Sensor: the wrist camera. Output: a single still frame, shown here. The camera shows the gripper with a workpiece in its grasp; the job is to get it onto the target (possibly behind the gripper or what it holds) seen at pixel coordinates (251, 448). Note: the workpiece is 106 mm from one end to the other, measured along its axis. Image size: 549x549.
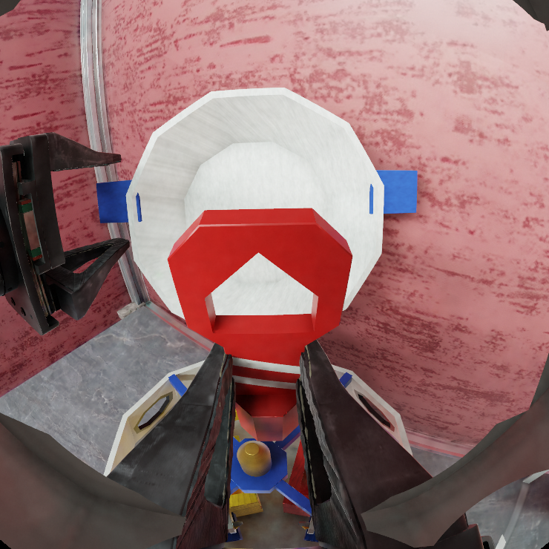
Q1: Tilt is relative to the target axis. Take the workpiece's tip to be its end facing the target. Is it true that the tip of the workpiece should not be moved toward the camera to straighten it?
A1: No

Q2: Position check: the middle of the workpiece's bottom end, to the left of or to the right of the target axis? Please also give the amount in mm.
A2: Right, 11.0 mm

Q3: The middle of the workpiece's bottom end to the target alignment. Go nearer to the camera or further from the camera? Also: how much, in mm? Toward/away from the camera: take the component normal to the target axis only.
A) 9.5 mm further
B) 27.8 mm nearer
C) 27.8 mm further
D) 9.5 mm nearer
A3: D

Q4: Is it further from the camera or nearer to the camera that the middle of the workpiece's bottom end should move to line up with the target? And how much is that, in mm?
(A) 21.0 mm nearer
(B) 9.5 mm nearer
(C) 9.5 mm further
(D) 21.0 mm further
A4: B

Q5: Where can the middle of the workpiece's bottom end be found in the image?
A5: [269, 416]

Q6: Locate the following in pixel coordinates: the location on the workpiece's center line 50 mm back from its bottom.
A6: [265, 362]

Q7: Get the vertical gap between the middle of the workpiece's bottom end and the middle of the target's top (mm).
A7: 16.1 mm

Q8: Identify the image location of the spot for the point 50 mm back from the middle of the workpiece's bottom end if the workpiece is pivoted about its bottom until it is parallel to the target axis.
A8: [263, 352]

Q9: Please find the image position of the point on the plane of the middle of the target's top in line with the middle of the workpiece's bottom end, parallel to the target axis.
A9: [271, 429]
